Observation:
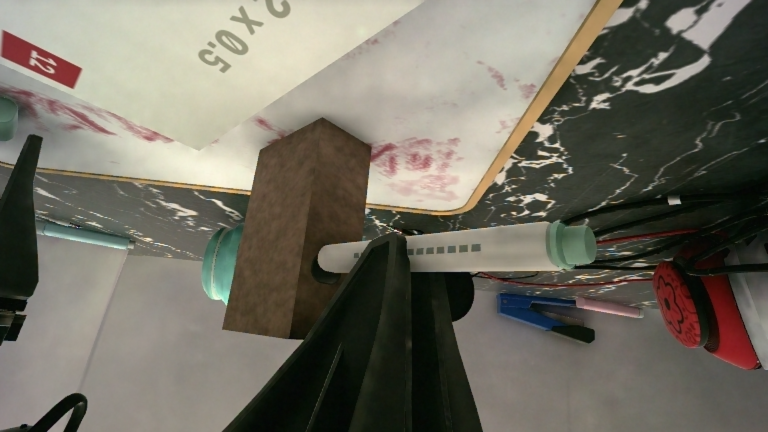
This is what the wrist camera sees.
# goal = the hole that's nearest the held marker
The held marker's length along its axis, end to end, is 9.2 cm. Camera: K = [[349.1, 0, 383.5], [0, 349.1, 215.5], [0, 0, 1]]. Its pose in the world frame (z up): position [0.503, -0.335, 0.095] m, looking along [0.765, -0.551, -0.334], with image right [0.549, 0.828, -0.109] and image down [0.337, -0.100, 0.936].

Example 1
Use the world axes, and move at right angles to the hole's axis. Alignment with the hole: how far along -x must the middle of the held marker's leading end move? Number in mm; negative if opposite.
-3
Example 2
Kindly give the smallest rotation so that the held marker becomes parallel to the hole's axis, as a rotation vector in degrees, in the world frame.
[-3, 0, -4]
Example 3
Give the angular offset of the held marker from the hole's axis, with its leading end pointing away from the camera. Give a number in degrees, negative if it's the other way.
5
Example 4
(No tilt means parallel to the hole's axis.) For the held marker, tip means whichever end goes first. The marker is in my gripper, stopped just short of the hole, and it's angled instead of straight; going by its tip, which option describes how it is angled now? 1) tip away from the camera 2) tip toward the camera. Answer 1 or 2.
1
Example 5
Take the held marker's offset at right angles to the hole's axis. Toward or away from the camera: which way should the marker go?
Away from the camera
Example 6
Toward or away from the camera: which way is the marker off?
Toward the camera
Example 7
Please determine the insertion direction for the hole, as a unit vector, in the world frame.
[0.14, -0.99, 0.00]
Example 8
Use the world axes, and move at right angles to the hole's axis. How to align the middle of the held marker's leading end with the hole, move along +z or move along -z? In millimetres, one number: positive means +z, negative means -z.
3
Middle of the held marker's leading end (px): (330, 259)
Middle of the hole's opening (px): (326, 269)
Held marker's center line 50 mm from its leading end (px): (430, 253)
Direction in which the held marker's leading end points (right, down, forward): [-0.69, 0.12, 0.71]
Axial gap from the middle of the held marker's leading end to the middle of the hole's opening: 6 mm
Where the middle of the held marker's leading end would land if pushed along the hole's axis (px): (321, 260)
